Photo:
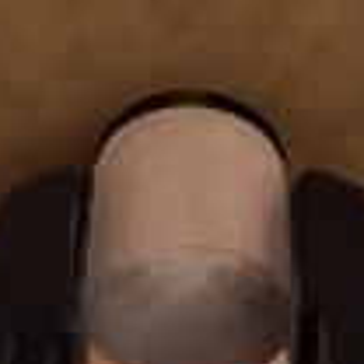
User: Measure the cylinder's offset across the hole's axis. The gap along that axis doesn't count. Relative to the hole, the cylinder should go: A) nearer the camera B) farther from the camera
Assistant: B
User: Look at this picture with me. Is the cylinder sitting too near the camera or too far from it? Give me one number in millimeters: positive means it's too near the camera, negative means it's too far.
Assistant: +2.2 mm
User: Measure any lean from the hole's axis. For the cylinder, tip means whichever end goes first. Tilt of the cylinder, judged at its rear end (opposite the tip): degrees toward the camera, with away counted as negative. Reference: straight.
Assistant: -7°
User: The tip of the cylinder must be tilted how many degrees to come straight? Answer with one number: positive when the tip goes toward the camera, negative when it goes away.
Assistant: -7°
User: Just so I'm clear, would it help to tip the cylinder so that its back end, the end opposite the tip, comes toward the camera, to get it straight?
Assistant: Yes
